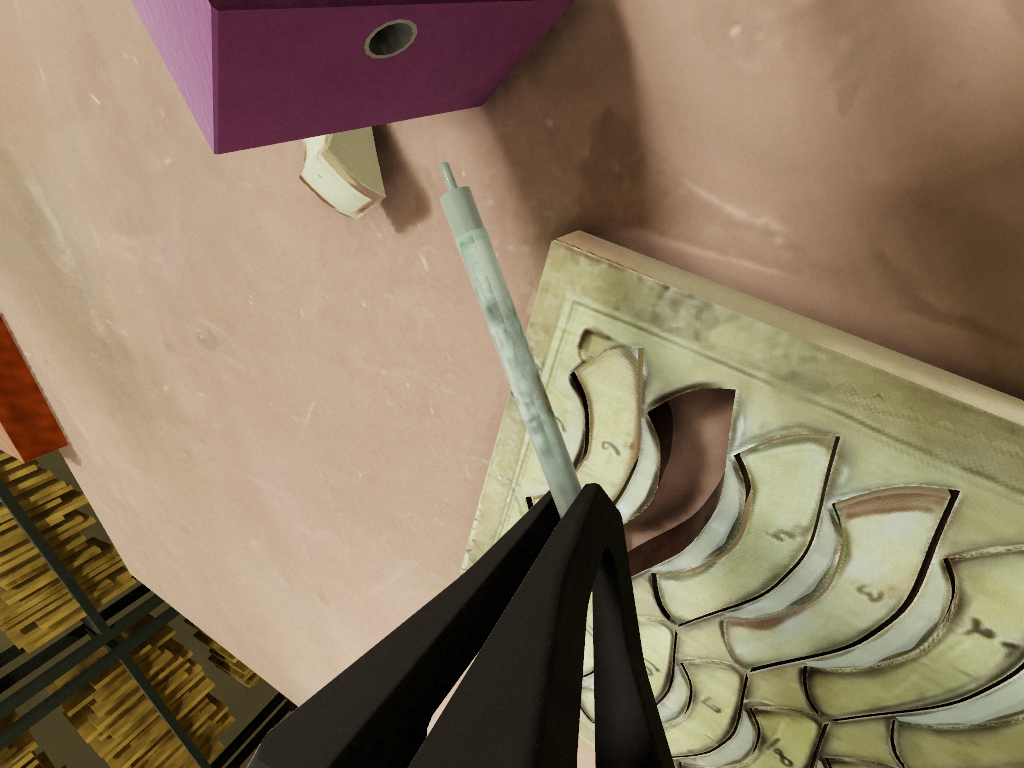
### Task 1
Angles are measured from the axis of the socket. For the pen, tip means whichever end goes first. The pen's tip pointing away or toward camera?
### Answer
away
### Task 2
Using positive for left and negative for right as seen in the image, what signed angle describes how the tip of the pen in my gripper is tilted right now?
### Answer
-3°
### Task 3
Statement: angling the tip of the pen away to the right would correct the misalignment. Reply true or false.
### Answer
false
